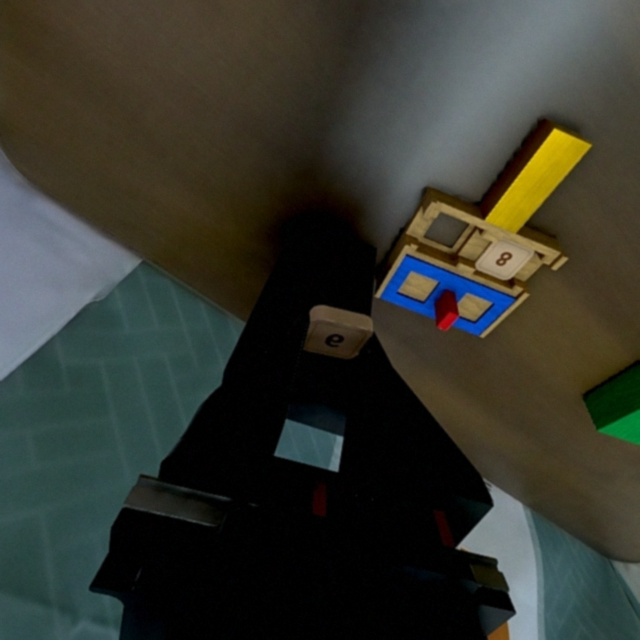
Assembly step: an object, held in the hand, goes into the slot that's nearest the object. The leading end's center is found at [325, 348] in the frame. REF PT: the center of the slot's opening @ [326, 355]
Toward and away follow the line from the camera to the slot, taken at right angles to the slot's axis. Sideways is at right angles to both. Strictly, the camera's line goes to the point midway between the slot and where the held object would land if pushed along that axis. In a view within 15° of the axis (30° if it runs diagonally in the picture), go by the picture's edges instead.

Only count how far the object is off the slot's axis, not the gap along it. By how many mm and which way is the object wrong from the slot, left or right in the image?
2 mm left

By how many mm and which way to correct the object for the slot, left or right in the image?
2 mm right

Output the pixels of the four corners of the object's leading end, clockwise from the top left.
[302, 336], [349, 347], [349, 360], [300, 350]

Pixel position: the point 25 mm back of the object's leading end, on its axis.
[343, 320]

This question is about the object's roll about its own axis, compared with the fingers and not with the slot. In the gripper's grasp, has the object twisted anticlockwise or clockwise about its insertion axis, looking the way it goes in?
Anticlockwise

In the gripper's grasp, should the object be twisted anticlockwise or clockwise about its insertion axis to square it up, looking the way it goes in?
Clockwise

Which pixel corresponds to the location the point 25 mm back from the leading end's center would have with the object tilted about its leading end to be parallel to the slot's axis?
[343, 314]

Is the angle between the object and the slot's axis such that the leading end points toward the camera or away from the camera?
Away

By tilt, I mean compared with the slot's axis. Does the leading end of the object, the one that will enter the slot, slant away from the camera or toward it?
away

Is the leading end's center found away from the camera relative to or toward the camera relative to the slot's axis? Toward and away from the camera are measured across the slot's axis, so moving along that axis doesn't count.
Away

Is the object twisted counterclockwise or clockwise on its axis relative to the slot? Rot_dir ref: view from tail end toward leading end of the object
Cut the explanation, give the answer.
Counterclockwise

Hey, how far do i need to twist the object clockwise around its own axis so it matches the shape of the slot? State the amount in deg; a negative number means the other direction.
+8

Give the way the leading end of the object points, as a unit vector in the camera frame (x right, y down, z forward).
[-0.28, 0.54, 0.79]

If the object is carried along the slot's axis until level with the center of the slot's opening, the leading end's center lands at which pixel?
[324, 350]

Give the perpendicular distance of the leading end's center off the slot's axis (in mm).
3 mm
